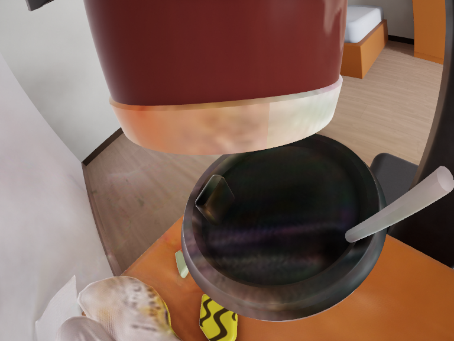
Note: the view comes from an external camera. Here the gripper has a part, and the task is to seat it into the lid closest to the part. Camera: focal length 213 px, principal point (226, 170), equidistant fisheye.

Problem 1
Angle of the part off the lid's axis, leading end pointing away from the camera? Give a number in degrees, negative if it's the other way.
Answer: -5
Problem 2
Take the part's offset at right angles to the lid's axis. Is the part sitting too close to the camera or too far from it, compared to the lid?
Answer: Too far
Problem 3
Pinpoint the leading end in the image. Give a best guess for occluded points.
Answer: (226, 99)
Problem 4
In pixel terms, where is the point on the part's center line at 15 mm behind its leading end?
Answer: (222, 52)
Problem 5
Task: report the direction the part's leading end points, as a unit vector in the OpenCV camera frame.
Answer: [0.08, 0.79, 0.61]
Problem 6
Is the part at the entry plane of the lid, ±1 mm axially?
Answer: No
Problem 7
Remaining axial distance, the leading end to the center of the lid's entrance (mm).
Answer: 38.9 mm
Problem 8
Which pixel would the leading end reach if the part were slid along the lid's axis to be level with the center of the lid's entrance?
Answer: (258, 180)
